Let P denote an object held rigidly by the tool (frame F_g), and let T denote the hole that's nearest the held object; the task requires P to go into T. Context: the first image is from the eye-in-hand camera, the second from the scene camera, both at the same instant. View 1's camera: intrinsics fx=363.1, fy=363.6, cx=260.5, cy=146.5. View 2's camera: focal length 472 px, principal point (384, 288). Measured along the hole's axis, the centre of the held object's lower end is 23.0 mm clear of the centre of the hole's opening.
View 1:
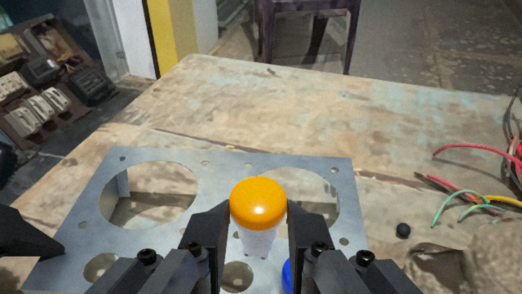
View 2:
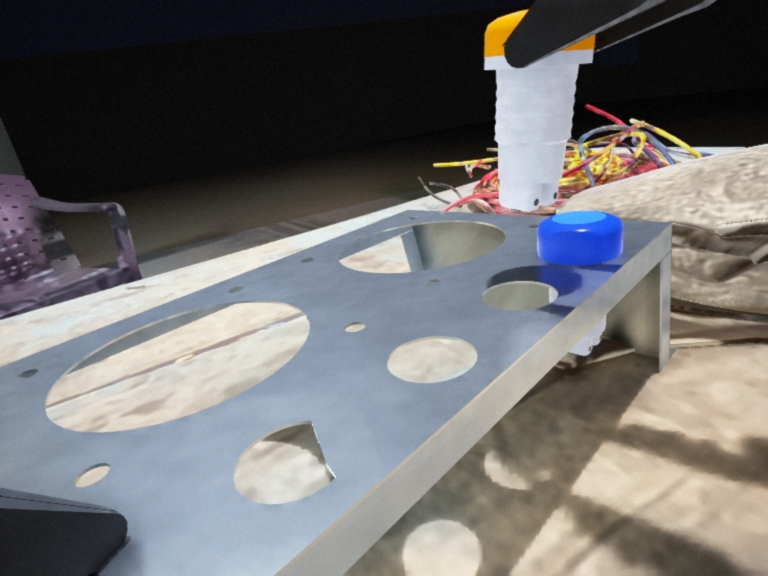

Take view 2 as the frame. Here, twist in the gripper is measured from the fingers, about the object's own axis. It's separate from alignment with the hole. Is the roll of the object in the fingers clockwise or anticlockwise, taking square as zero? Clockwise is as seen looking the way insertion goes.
clockwise
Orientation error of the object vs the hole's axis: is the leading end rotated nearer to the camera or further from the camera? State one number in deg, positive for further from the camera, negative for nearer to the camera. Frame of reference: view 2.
2
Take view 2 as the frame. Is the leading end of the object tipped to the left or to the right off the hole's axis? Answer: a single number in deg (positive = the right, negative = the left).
-6
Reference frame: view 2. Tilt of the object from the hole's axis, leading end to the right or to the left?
left
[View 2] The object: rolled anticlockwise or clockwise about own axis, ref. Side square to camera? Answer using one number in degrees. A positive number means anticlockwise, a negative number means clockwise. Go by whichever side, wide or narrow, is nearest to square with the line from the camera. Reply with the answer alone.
-35
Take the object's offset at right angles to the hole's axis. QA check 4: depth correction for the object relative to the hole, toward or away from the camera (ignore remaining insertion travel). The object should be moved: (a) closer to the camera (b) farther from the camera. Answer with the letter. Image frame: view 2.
a
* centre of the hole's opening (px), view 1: (235, 276)
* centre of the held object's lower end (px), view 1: (256, 250)
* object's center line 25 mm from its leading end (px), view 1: (257, 224)
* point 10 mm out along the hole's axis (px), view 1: (234, 266)
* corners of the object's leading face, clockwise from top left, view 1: (247, 239), (270, 243), (267, 261), (242, 256)
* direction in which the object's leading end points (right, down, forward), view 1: [-0.02, 0.71, 0.70]
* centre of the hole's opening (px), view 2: (518, 294)
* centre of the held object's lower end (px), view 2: (527, 206)
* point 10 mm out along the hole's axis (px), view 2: (517, 262)
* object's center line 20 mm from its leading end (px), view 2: (532, 136)
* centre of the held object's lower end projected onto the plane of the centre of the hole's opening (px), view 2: (530, 278)
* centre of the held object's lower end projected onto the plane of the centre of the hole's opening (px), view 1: (256, 273)
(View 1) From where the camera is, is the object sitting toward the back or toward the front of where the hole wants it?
back
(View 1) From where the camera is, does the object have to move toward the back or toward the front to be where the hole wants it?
front
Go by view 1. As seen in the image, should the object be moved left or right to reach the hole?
Left
